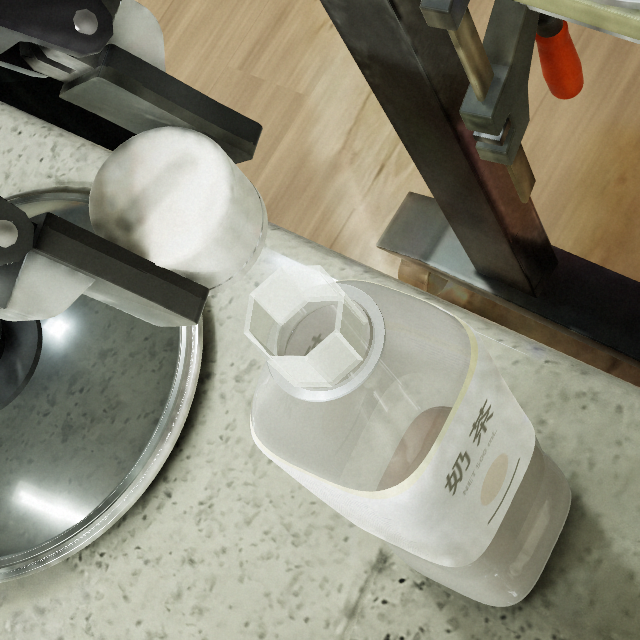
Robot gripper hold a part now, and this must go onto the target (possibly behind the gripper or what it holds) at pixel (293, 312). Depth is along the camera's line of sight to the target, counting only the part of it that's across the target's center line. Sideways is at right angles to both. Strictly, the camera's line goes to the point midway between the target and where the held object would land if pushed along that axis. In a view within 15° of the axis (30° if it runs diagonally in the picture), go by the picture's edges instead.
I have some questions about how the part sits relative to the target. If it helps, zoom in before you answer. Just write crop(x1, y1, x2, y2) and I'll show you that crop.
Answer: crop(90, 100, 400, 410)
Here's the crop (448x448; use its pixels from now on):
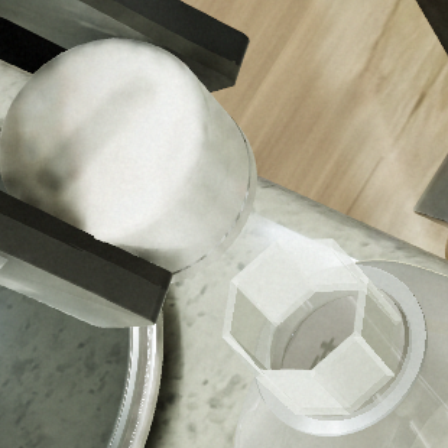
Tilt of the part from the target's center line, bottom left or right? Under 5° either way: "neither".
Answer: neither
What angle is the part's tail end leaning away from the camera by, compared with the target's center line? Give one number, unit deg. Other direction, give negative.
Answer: -9
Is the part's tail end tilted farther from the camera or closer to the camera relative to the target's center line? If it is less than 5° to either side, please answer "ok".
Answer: Closer
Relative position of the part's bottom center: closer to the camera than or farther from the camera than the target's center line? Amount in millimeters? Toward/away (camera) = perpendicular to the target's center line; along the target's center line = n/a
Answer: 9 mm farther
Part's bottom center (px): [156, 190]
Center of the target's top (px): [294, 306]
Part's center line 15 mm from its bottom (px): [121, 154]
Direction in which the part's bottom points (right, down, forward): [0.23, 0.28, 0.93]
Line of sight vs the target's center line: 31°
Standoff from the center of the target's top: 36 mm
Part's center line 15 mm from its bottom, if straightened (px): [112, 144]
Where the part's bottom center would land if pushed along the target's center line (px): [247, 286]
